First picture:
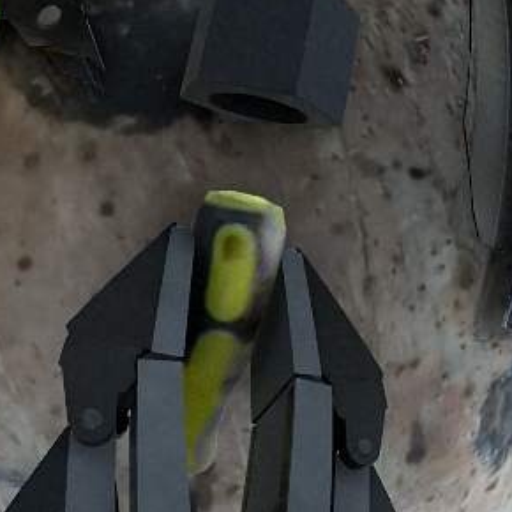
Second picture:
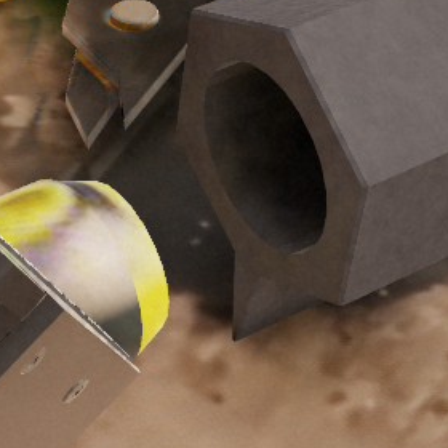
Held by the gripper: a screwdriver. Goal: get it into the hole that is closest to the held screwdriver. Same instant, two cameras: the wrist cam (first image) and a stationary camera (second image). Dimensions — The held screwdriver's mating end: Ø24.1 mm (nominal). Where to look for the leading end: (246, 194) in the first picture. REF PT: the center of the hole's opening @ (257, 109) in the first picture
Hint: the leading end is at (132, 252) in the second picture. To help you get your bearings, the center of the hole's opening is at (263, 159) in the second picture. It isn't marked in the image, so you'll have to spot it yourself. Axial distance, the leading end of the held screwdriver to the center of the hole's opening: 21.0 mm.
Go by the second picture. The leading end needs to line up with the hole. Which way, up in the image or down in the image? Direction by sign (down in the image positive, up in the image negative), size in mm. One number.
-4.2
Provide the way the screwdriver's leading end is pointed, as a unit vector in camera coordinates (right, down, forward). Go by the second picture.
[0.77, -0.41, 0.49]
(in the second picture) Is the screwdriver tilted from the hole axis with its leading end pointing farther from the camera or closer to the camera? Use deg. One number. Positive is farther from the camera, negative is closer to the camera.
-0.8
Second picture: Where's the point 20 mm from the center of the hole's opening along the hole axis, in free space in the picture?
(127, 215)
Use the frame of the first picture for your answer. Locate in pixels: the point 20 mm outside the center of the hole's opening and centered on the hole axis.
(240, 188)
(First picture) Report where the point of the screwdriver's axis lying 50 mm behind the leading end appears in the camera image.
(206, 371)
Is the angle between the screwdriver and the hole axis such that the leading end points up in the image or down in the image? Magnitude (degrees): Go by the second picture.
up, 1.2 deg
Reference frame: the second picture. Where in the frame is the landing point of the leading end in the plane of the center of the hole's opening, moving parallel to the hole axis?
(274, 191)
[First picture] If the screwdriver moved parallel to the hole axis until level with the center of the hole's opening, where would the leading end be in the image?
(264, 114)
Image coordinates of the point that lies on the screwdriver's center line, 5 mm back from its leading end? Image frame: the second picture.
(96, 268)
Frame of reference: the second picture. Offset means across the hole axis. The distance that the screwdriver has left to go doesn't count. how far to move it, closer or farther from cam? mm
closer, 0.7 mm
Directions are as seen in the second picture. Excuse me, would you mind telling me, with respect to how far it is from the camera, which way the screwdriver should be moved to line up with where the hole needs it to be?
Nearer the camera
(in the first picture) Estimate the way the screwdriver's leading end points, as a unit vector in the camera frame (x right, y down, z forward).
[0.20, -0.94, -0.29]
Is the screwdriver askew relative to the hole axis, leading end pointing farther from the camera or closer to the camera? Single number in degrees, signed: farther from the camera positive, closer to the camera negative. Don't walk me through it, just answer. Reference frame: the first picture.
-1.5
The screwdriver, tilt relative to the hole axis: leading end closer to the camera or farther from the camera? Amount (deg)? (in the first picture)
closer, 1.5 deg
